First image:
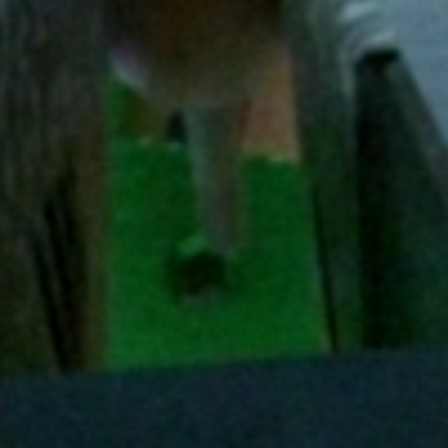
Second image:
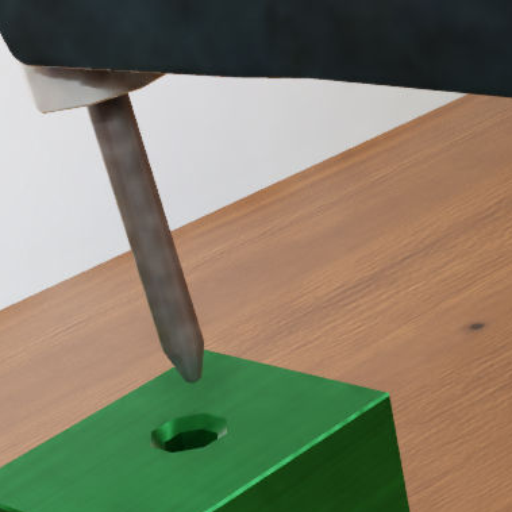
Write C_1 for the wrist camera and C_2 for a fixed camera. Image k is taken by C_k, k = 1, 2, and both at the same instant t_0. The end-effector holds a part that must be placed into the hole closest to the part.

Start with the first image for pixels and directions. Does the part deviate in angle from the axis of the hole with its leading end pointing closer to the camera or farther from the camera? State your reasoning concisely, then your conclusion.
Leading end at [227, 250]
30 mm back along its center line: [202, 57]
If it were straight, that would be at [196, 92]
The difference has a component of 34.6 px farther from the camera
At about 10.39 px/mm, that's 34.6 / 10.39 = 3.3 mm
Its rear end leans asin(3.3 / 30) = 6° that way, so its leading end points closer to the camera
=> closer
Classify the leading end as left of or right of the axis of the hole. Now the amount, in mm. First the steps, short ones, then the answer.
Leading end at [227, 250], hole at [202, 273]
Gap along the axis ≈ 4.5 mm
Pushed straight in, it lands at [231, 270]
Its miss has a component of 28.9 px right
Scale that way ≈ 10.05 px/mm
Offset = 28.9 / 10.05 = 2.9 mm
=> 2.9 mm right
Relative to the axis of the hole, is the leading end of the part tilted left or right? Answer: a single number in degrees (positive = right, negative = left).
-2
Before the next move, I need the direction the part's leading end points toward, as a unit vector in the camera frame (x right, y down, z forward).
[0.07, 0.63, 0.77]
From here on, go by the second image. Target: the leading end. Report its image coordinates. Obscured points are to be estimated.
[194, 380]
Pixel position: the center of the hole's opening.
[188, 432]
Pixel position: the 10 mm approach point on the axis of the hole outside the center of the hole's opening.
[169, 345]
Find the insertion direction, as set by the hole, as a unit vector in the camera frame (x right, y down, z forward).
[0.20, 0.91, 0.36]
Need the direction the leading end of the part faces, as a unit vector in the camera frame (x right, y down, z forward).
[0.28, 0.92, 0.28]
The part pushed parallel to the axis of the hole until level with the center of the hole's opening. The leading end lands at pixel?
[202, 419]
